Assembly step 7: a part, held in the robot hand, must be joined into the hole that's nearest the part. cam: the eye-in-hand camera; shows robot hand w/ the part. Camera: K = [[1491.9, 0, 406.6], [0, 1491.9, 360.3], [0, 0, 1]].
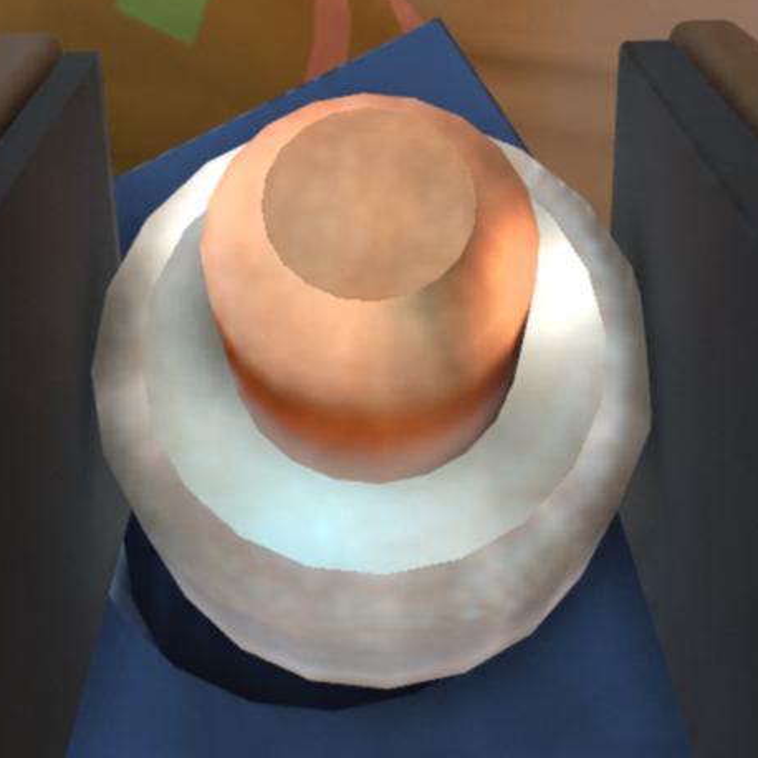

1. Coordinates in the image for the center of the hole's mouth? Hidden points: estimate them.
[325, 453]

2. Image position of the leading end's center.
[377, 449]

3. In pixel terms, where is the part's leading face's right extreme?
[610, 426]

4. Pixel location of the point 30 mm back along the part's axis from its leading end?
[371, 261]

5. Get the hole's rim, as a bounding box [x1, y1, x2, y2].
[74, 226, 574, 706]

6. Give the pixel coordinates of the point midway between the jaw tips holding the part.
[371, 264]

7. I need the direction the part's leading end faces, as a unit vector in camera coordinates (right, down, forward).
[-0.01, 0.35, 0.94]

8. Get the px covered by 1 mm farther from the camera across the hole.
13.2

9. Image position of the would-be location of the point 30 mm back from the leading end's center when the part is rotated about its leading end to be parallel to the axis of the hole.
[371, 272]

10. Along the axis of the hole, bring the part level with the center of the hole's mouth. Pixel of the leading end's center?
[378, 488]

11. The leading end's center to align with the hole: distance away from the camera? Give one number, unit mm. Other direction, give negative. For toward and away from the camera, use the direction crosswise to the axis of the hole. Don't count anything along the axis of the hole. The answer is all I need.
3.0

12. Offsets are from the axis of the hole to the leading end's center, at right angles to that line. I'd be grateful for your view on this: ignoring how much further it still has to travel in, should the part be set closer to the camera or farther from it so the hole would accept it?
farther

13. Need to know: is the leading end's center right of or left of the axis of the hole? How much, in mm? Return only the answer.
Right, 3.6 mm

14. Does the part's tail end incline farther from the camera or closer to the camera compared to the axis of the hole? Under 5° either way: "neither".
neither

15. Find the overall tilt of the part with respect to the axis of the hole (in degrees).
1°
